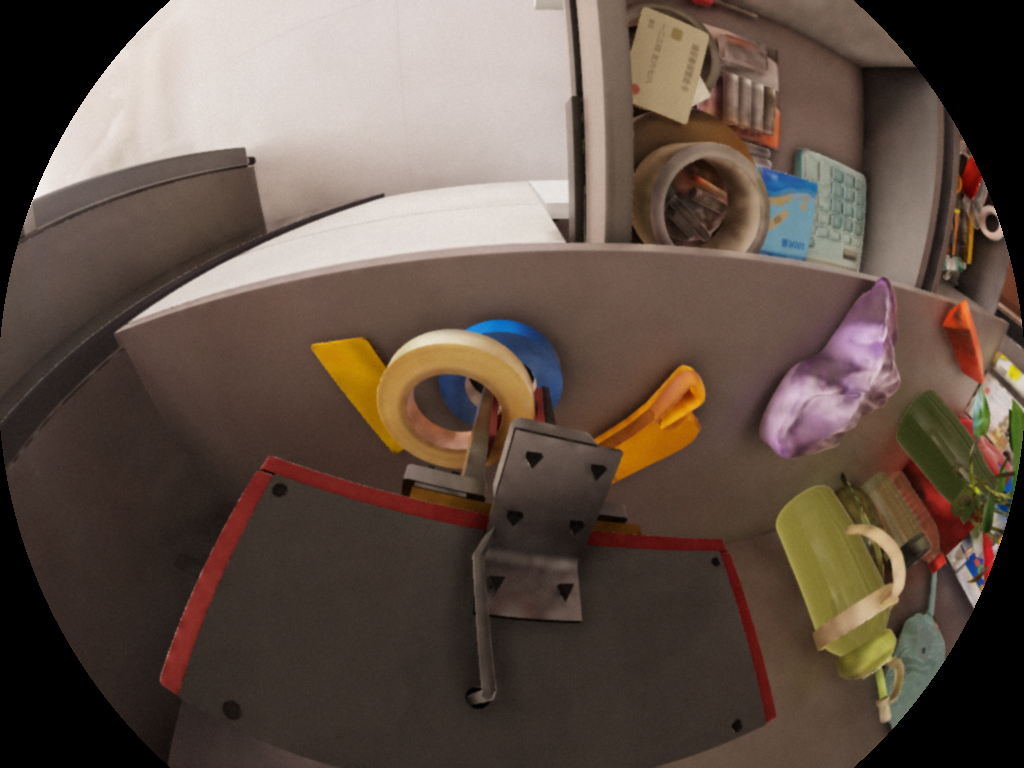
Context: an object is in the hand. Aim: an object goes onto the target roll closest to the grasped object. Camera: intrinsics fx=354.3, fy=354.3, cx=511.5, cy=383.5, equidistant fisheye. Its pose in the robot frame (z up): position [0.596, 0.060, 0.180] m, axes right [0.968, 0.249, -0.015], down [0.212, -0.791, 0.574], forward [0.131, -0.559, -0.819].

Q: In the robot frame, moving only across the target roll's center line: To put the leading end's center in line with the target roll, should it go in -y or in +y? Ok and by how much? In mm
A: -y, 10.9 mm

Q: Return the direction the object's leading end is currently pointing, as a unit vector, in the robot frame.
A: [0.00, -0.01, -1.00]

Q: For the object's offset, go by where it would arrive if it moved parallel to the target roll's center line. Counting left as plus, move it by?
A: -21.4 mm

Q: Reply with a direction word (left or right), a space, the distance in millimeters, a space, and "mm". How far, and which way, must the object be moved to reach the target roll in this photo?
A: right 21.4 mm

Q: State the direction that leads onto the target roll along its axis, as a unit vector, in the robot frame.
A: [0.00, 0.00, -1.00]

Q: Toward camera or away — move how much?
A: 12.7 mm away from the camera.

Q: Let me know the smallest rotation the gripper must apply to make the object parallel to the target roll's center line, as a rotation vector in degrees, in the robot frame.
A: [1, 0, 0]

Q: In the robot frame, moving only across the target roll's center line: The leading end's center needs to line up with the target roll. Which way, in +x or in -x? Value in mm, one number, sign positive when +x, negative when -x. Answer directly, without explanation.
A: +22.4

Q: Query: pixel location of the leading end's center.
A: (457, 397)

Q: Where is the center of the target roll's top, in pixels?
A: (500, 387)

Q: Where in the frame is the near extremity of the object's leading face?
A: (464, 329)

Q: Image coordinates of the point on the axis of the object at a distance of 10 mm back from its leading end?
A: (454, 410)

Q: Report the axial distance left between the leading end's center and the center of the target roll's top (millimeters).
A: 31.3 mm

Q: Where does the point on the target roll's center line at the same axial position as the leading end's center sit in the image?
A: (498, 423)

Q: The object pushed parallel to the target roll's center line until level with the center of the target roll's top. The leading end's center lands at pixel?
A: (465, 363)

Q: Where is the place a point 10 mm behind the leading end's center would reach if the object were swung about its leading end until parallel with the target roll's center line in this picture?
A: (454, 411)
